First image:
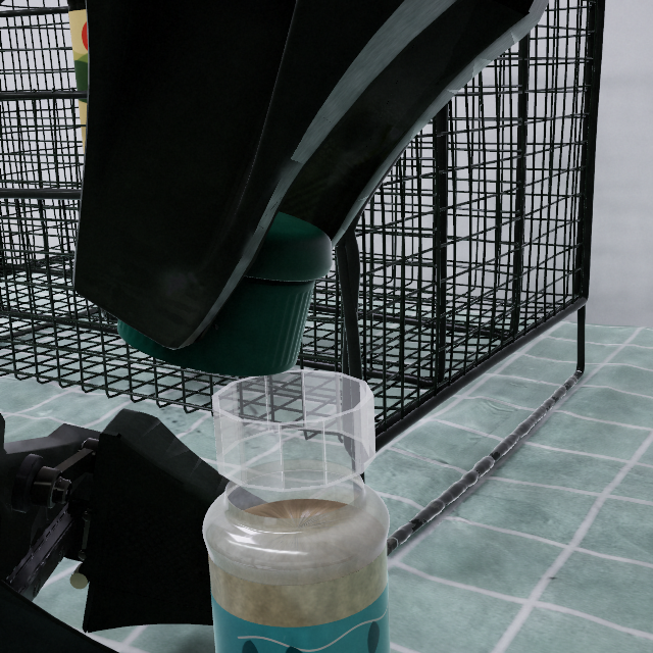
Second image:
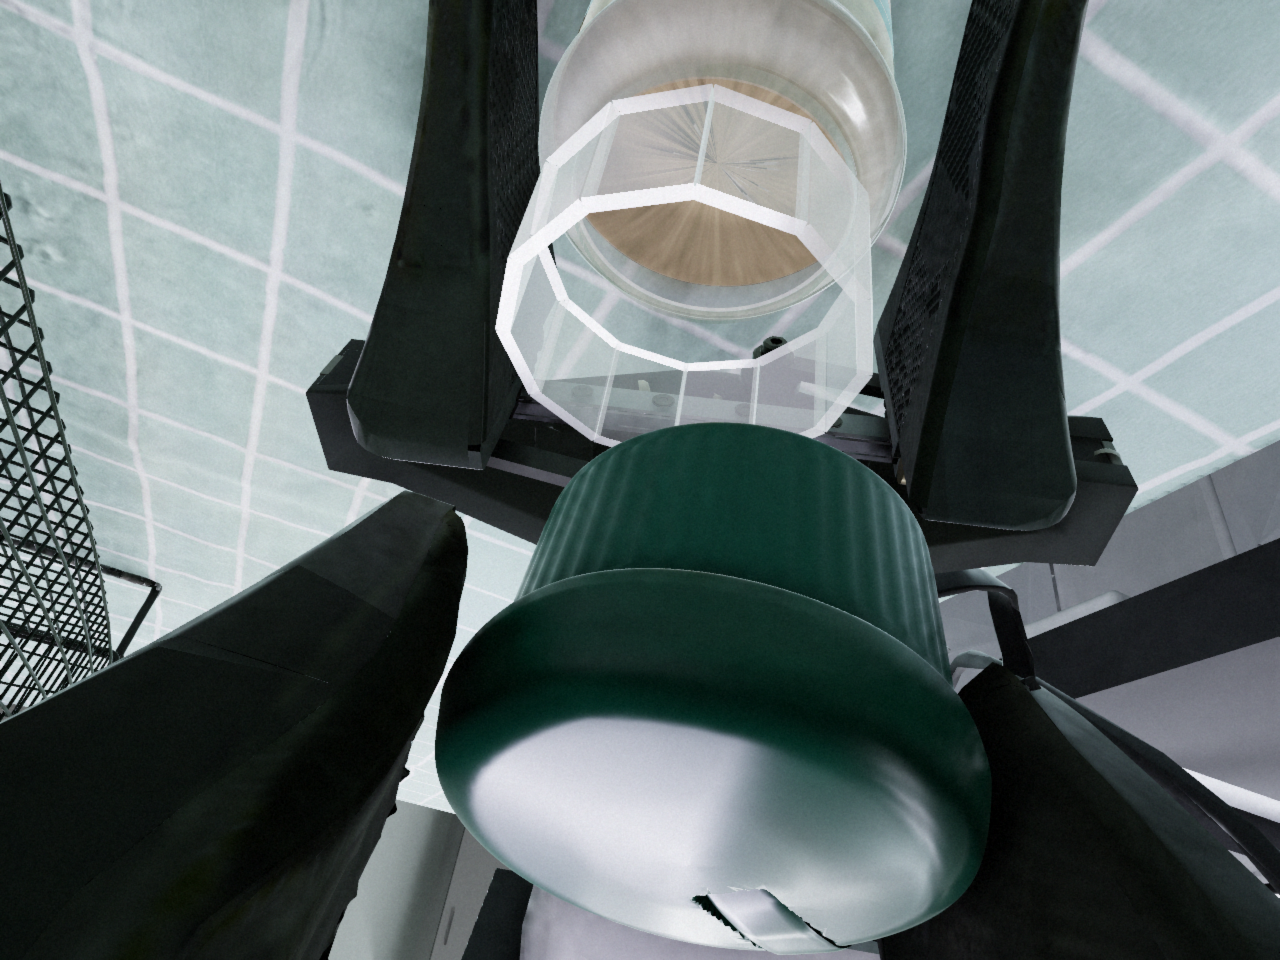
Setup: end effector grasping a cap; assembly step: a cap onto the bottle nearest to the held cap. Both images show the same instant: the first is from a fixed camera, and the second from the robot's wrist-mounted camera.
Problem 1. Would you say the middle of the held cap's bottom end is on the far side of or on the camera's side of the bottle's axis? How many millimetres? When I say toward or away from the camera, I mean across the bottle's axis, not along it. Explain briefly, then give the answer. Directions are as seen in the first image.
The first image: leading end at [208, 343], bottle at [291, 394]
The second image: leading end at [730, 576], bottle at [679, 353]
Let g be the gap along the axis, d the offset away from the first image's camera, and s the offset to the right in the first image
s ≈ -15.0 mm
In the first image it looks 10.2 mm out along the axis: 0.94 g + 0.33 d + 0.01 s = 10.2
In the second image it looks 7.8 mm across the axis (right is positive): -0.96 d - 0.27 s = 7.8
Solving: g = 12.4 mm, d = -3.9 mm
Final answer: camera's side, 3.9 mm
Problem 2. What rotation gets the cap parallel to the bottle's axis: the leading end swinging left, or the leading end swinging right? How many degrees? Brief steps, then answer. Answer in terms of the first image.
Leading end at [208, 343]
10 mm back along its center line: [218, 291]
If it were straight, that would be at [203, 290]
The difference has a component of 14.4 px right
At about 5.56 px/mm, that's 14.4 / 5.56 = 2.6 mm
Its tail end leans asin(2.6 / 10) = 15° that way, so its leading end points left
Final answer: right, 15 deg
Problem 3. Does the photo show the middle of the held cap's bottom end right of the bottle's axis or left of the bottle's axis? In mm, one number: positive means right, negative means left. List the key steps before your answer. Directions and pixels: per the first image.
Leading end at [208, 343], bottle at [291, 394]
Gap along the axis ≈ 12.4 mm
Pushed straight on, it lands at [212, 407]
Its miss has a component of 79.2 px left
Scale that way ≈ 5.28 px/mm
Offset = 79.2 / 5.28 = 15.0 mm
Final answer: -15.0
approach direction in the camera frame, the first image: [0.04, 0.96, 0.26]
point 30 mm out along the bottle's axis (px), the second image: [617, 705]
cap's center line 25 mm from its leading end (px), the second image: [694, 861]
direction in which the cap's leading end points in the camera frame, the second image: [0.18, -0.62, 0.76]
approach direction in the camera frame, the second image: [0.15, -0.81, 0.57]
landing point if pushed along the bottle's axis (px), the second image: [741, 463]
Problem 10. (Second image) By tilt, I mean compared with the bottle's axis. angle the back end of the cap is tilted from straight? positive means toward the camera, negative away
+15°
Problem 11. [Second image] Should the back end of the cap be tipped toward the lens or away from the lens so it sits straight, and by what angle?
Away from the lens, 15°
